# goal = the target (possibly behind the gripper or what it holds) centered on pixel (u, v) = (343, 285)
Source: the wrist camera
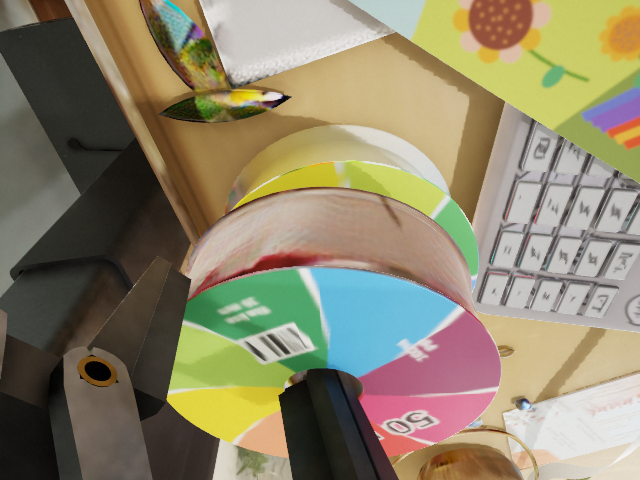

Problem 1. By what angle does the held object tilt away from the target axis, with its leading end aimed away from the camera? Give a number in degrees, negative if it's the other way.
-4.2
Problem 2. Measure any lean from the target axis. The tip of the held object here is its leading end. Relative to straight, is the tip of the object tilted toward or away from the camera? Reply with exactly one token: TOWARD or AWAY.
TOWARD
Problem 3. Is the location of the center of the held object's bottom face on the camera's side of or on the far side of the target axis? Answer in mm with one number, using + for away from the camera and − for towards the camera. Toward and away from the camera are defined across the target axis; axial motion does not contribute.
-10.2
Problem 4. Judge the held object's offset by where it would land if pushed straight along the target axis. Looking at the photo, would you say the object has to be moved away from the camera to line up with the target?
Yes
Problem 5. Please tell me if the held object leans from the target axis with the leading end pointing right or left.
Right
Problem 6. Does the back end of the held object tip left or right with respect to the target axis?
Left
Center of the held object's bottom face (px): (326, 304)
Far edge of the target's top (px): (347, 369)
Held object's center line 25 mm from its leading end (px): (325, 355)
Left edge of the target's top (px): (210, 294)
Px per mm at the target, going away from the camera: 1.5
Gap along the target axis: 22.9 mm
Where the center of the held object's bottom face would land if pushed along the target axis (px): (325, 270)
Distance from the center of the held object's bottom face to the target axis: 13.1 mm
